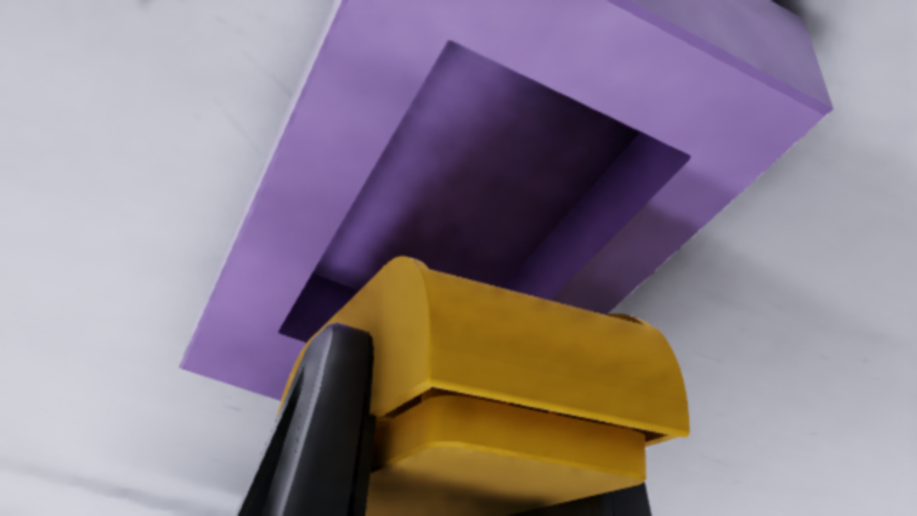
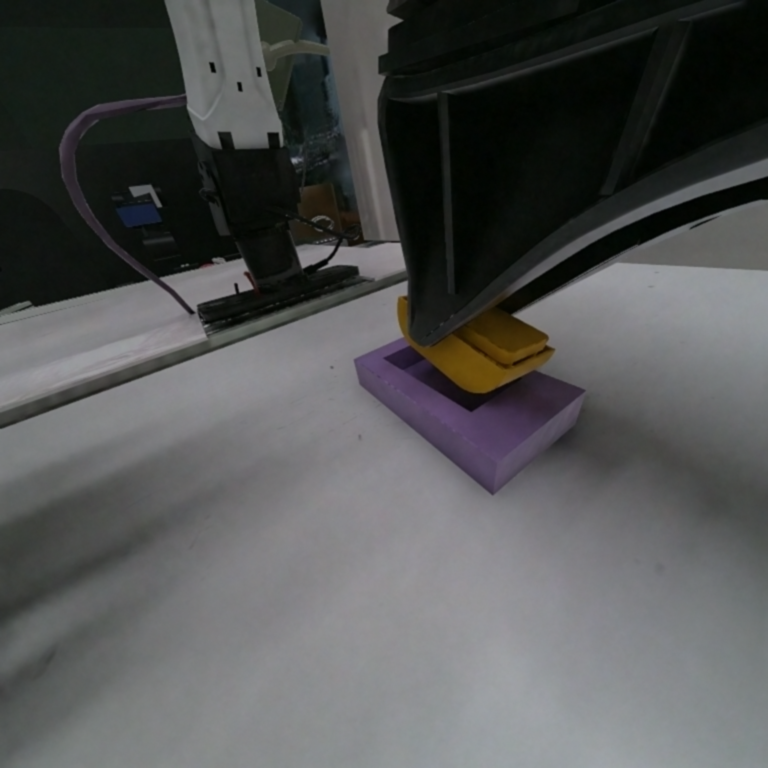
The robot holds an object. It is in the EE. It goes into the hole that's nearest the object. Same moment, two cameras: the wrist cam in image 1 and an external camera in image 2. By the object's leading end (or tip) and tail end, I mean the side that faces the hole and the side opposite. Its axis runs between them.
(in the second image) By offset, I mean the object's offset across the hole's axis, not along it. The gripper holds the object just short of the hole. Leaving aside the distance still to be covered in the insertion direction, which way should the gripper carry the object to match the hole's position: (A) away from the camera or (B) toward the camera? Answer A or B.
A

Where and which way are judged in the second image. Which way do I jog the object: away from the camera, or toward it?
away

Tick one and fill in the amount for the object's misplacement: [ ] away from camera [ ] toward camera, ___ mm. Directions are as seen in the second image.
Toward camera, 2.4 mm

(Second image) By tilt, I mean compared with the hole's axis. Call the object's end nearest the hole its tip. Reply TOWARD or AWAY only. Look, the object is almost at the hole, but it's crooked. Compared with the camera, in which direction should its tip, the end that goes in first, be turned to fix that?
TOWARD

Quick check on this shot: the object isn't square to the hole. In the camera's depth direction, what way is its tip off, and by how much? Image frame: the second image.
Away from the camera, 4°

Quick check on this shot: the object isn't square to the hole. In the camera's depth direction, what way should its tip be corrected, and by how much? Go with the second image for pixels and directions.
Toward the camera, 4°

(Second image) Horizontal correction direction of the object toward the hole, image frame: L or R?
L

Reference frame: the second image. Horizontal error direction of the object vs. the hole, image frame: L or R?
R

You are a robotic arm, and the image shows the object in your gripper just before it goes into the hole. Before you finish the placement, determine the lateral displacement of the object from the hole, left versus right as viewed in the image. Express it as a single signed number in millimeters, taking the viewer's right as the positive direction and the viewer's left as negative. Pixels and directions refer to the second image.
+6.6 mm

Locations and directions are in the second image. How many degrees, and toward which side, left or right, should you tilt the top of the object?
15 degrees, left
